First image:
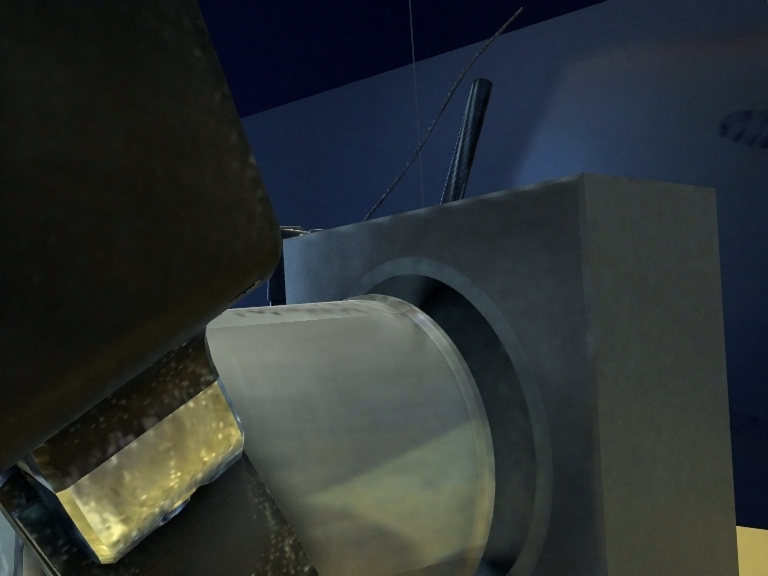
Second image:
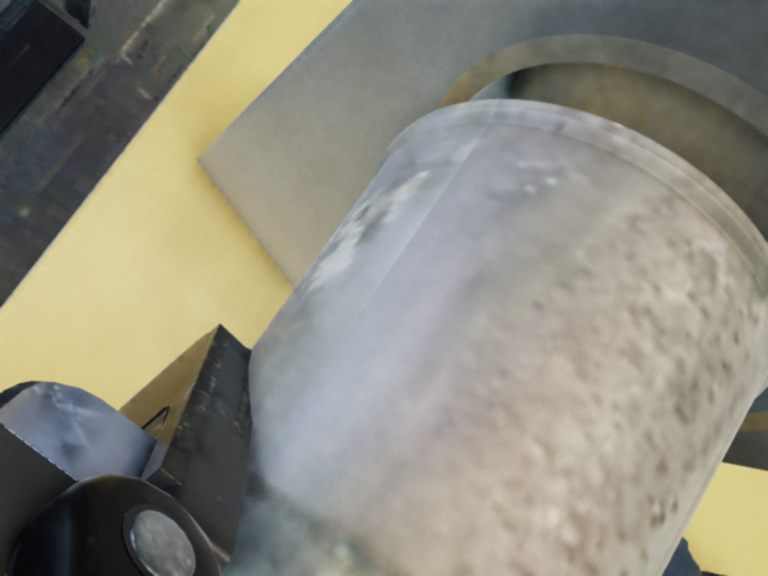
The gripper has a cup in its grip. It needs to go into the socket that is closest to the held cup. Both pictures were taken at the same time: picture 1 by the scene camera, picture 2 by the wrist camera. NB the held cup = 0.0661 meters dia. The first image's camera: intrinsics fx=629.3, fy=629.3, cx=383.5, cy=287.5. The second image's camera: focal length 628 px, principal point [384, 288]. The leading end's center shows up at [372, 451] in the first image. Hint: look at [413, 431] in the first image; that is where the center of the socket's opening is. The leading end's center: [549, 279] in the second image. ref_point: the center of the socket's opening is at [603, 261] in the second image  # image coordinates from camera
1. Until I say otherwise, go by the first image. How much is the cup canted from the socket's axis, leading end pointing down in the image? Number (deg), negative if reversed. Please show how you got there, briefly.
Leading end at [372, 451]
20 mm back along its center line: [293, 464]
If it were straight, that would be at [287, 471]
The difference has a component of 5.2 px up in the image
At about 5.43 px/mm, that's 5.2 / 5.43 = 1.0 mm
Its back end leans asin(1.0 / 20) = 3° that way, so its leading end points down in the image
Answer: 3
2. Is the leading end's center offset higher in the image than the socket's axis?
no
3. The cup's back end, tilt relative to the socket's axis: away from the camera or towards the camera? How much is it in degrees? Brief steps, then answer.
If it were straight, the cup would be seen about 56° from end-on
It's seen about 49° from end-on
Its back end leans 56 - 49 = 7° towards the camera, so its leading end points away from the camera
Answer: 7° towards
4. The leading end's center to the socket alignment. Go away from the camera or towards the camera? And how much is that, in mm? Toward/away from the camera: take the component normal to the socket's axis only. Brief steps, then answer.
The first image: leading end at [372, 451], socket at [413, 431]
The second image: leading end at [549, 279], socket at [603, 261]
Let g be the gap along the axis, d the offset away from the first image's camera, and s the offset downward in the first image
s ≈ 2.1 mm
In the first image it looks 9.2 mm out along the axis: 0.79 g + 0.61 d - 0.01 s = 9.2
In the second image it looks -4.4 mm across the axis (right is positive): -0.96 d - 0.27 s = -4.4
Solving: g = 8.6 mm, d = 4.0 mm
Answer: 4.0 mm towards
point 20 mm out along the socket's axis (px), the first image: [334, 449]
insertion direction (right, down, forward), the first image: [0.80, -0.04, 0.60]
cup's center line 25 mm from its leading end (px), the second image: [470, 403]
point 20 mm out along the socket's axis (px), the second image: [532, 342]
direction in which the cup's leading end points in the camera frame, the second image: [0.56, -0.69, 0.46]
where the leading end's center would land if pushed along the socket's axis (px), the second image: [579, 247]
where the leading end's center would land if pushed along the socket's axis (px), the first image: [404, 443]
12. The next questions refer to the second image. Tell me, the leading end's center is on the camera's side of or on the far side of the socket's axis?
far side
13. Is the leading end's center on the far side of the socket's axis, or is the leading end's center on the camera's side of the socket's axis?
far side
